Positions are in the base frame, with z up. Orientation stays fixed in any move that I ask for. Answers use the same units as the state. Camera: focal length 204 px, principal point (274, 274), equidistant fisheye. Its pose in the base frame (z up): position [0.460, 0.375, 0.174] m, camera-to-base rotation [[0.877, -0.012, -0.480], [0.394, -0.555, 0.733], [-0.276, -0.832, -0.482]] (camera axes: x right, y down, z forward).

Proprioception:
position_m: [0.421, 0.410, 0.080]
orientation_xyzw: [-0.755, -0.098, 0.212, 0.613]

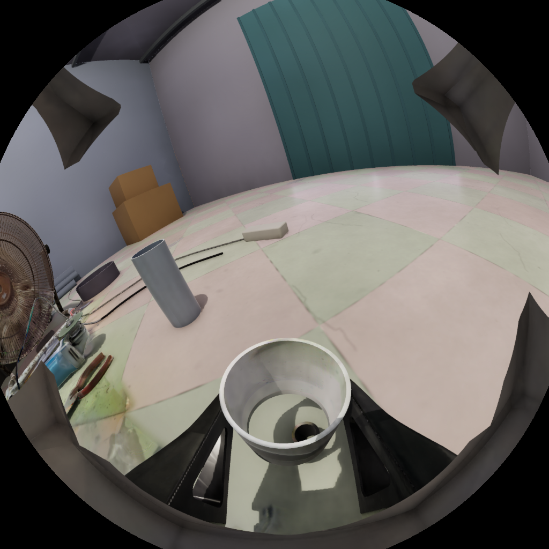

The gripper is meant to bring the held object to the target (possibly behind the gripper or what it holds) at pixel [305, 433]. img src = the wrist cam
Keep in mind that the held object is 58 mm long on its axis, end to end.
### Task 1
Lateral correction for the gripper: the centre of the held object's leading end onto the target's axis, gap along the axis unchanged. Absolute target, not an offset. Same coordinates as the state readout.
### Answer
[0.431, 0.410, 0.080]
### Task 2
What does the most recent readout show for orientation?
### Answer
[-0.755, -0.098, 0.212, 0.613]
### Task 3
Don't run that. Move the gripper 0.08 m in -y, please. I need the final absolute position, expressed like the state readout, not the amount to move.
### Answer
[0.421, 0.330, 0.080]
